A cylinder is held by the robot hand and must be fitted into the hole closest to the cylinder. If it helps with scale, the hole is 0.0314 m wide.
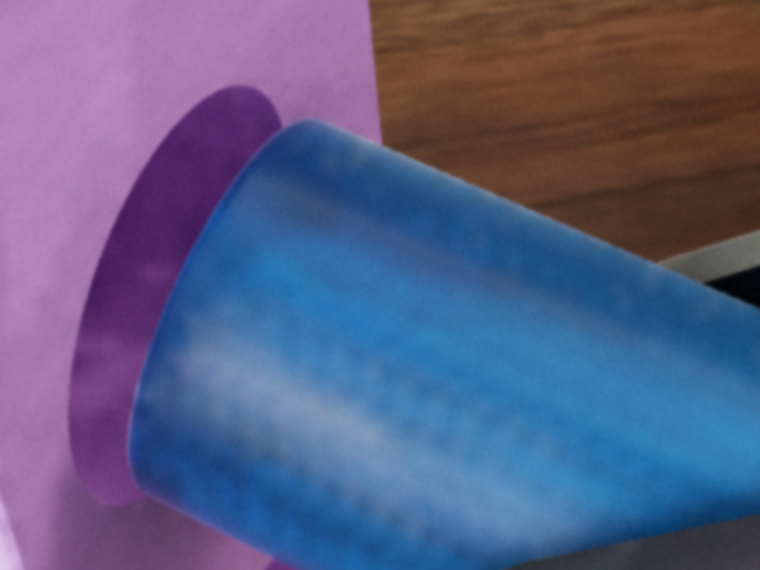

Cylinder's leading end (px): (225, 302)
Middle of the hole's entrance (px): (185, 297)
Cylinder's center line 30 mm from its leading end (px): (620, 487)
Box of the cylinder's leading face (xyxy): [120, 112, 320, 489]
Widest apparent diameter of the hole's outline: 442 px
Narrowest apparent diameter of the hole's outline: 172 px
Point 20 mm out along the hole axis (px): (443, 389)
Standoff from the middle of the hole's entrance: 3.0 mm
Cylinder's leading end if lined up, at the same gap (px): (222, 310)
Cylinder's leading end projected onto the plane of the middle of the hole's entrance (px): (188, 289)
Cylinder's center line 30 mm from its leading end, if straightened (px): (628, 445)
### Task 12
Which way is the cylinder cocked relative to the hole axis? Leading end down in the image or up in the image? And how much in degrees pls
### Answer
Up, 5.4 degrees
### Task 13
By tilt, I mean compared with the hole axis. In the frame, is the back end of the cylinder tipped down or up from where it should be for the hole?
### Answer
down
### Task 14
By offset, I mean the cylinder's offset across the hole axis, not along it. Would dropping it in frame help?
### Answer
Yes
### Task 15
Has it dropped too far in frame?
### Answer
No
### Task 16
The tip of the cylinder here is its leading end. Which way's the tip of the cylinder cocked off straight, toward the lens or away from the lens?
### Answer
Toward
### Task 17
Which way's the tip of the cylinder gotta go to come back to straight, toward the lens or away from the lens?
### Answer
Away
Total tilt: 8.6 degrees
